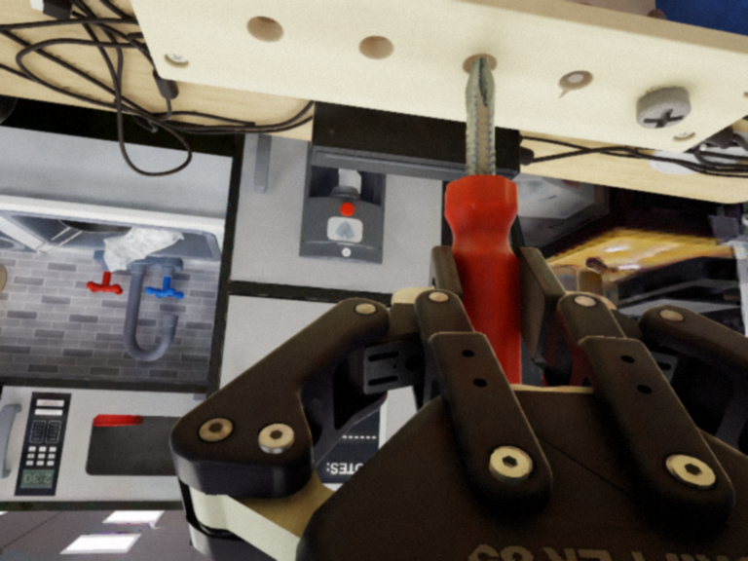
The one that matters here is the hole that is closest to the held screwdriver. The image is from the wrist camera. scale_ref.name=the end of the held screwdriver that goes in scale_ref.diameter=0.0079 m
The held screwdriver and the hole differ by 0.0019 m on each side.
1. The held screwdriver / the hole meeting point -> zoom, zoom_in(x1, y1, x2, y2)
zoom_in(410, 30, 530, 150)
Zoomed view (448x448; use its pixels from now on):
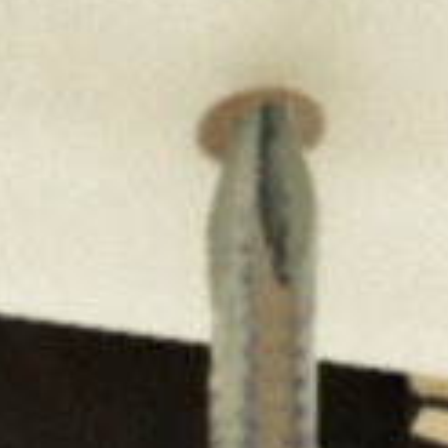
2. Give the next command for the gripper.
Move the held screwdriver 4.7 mm to the far side. Then guide it straight in.
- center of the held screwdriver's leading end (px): [263, 110]
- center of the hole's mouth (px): [260, 131]
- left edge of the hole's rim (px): [199, 136]
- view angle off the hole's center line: 54°
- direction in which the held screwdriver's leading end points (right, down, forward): [0.05, -0.97, 0.23]
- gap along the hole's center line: 1.1 mm
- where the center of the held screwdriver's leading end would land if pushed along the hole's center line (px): [263, 101]
